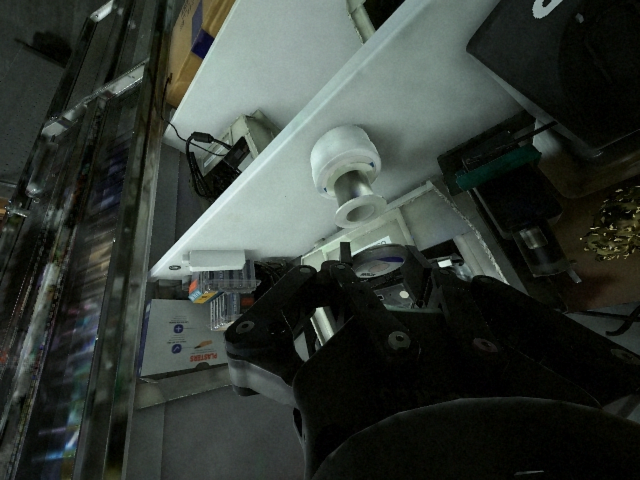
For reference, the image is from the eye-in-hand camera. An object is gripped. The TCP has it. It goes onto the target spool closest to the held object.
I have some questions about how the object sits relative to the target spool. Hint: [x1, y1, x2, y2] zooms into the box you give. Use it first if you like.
[310, 170, 420, 280]
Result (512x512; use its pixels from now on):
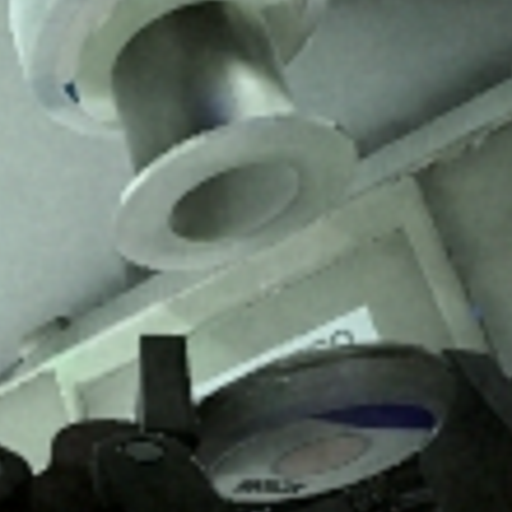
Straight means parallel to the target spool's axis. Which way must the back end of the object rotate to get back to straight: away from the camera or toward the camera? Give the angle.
Away from the camera, 6°
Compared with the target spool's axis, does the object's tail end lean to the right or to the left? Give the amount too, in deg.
0°
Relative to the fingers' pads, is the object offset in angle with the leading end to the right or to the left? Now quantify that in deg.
14° left
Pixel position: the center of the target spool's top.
(234, 204)
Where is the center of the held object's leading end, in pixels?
(298, 389)
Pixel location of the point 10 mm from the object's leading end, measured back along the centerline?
(318, 448)
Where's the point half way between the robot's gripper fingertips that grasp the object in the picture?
(298, 395)
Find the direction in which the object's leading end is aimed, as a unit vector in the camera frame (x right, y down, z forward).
[-0.18, -0.85, 0.49]
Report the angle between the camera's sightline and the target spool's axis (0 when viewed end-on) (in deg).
63
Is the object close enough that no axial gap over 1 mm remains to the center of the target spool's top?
No
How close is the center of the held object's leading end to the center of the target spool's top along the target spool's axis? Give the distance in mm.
34 mm
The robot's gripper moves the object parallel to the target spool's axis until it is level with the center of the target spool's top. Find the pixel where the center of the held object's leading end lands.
(235, 205)
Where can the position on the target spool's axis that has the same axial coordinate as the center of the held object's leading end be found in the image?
(297, 389)
